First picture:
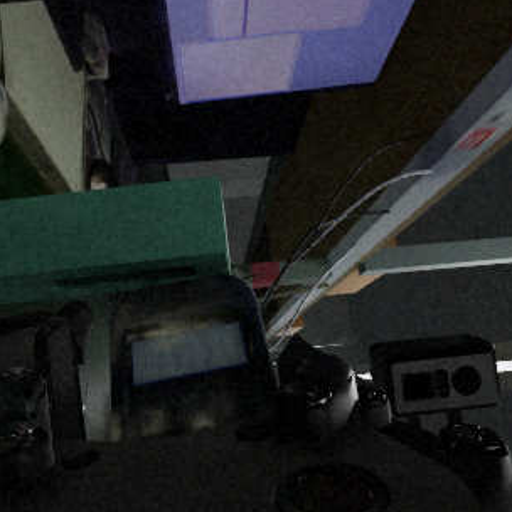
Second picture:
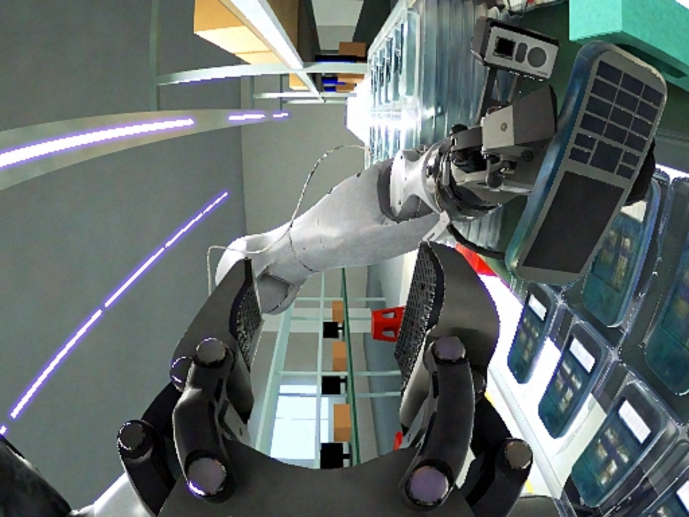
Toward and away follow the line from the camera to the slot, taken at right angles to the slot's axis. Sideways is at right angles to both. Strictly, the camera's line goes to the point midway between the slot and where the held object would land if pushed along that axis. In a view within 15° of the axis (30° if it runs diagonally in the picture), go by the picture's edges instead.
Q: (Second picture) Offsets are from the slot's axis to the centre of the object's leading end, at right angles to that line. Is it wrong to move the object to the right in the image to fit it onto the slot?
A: No
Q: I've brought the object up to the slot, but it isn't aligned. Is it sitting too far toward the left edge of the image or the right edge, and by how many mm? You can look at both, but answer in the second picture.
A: The left edge, 11.4 mm
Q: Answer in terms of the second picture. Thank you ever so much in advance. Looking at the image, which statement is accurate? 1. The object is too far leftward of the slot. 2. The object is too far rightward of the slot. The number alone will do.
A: 1
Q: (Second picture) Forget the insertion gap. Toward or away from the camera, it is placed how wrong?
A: Too much toward the camera
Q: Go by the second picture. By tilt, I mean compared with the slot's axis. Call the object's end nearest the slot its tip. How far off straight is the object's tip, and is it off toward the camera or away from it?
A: 7°, toward the camera
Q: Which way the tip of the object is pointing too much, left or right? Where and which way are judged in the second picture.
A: It points too much to the right.
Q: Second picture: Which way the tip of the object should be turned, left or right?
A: It should be turned to the left.
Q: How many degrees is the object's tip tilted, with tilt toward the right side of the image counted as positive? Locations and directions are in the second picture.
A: 14°
